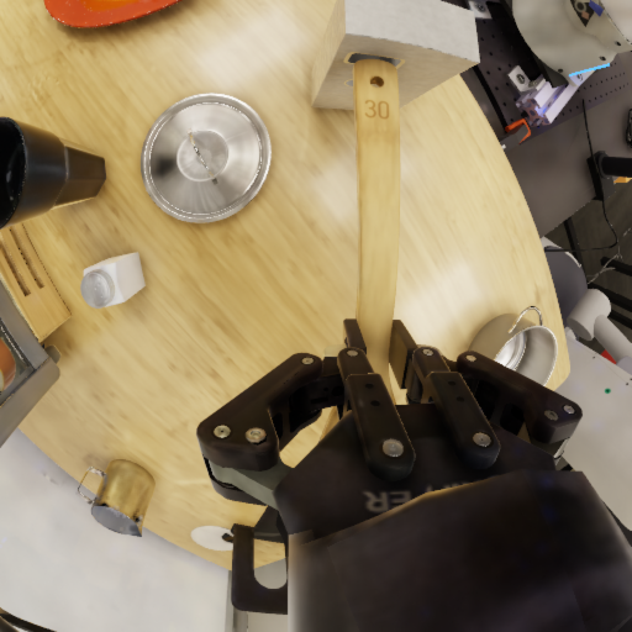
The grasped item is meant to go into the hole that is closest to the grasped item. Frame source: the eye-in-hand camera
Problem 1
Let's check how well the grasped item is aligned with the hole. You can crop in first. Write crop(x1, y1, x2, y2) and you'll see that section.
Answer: crop(290, 10, 490, 210)
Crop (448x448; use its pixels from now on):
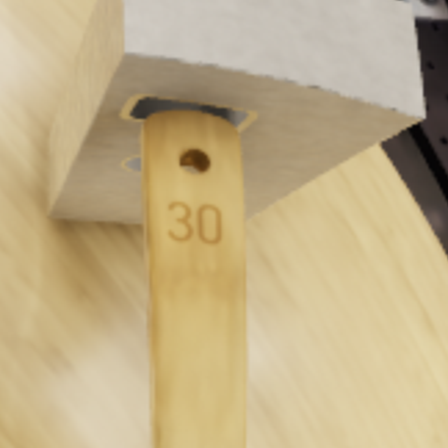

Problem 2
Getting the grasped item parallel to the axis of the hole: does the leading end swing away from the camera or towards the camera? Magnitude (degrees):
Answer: towards, 8 degrees

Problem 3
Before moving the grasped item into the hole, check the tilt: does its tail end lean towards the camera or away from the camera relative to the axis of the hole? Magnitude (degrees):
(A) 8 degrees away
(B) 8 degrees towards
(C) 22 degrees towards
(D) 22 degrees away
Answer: B

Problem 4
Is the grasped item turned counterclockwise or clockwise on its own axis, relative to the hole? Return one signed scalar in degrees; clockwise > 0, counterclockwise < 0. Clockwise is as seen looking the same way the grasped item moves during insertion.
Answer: -7

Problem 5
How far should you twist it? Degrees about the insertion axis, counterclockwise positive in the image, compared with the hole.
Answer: -7

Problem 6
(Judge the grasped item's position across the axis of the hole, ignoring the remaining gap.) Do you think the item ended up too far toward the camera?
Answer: Yes

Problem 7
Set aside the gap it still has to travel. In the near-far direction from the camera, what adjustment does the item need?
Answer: Move it farther from the camera.

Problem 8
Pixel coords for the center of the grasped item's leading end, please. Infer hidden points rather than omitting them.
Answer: (188, 116)

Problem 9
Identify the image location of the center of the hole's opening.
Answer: (188, 114)

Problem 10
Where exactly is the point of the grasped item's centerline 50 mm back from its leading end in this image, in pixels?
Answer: (194, 286)

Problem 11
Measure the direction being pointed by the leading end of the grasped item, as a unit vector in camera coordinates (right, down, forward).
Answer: [0.01, -0.98, -0.22]

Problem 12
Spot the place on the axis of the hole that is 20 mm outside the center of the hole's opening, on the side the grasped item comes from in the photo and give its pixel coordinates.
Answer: (190, 179)

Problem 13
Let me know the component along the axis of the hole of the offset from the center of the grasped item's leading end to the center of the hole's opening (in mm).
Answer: 2.5 mm

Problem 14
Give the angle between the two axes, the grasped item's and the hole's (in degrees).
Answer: 8 degrees

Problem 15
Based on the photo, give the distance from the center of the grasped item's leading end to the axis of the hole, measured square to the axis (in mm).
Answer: 3.8 mm
